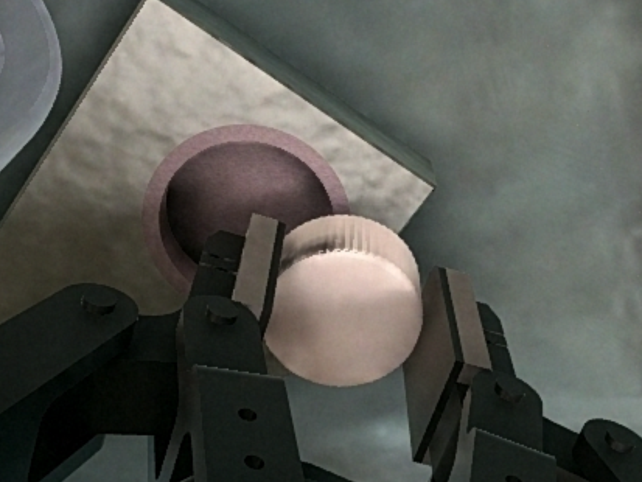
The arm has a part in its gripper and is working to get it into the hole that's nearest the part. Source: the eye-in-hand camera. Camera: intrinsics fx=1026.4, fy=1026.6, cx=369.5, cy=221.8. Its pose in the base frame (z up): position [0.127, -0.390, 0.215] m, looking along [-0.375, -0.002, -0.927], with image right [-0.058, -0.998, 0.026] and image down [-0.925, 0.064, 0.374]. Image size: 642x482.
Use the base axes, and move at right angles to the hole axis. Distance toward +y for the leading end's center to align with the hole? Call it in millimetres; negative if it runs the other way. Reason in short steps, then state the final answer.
Move to the right ≈ -20.9 mm, along [-0.18, -0.98, 0.00]
Move further from the camera ≈ -8.1 mm, along [-0.98, 0.18, 0.00]
y: -20.9 × -0.98 + -8.1 × 0.18 = 19.0 mm
So: +19.0
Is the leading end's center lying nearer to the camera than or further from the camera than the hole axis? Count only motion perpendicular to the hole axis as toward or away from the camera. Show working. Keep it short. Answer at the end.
Leading end at (342, 280), hole at (246, 224)
Gap along the axis ≈ 5.2 mm
Pushed straight in, it lands at (342, 270)
Its miss has a component of 35.5 px further from the camera
Scale that way ≈ 4.38 px/mm
Offset = 35.5 / 4.38 = 8.1 mm
So: further
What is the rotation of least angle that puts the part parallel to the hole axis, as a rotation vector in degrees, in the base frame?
[1, 5, 0]
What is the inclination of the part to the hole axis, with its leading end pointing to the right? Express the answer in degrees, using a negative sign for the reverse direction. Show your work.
Leading end at (342, 280)
10 mm back along its center line: (341, 306)
If it were straight, that would be at (342, 301)
The difference has a component of 0.3 px to the left
At about 5.04 px/mm, that's 0.3 / 5.04 = 0.1 mm
Its back end leans asin(0.1 / 10) = 1° that way, so its leading end points to the right
So: +1
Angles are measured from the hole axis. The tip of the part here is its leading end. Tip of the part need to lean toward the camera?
No
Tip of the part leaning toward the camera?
Yes
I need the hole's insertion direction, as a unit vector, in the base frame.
[0.00, 0.00, -1.00]
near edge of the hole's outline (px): (253, 141)
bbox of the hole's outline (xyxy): [159, 141, 333, 302]
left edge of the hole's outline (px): (158, 215)
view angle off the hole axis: 23°
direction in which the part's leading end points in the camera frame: [-0.01, -0.46, 0.89]
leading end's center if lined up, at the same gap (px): (244, 234)
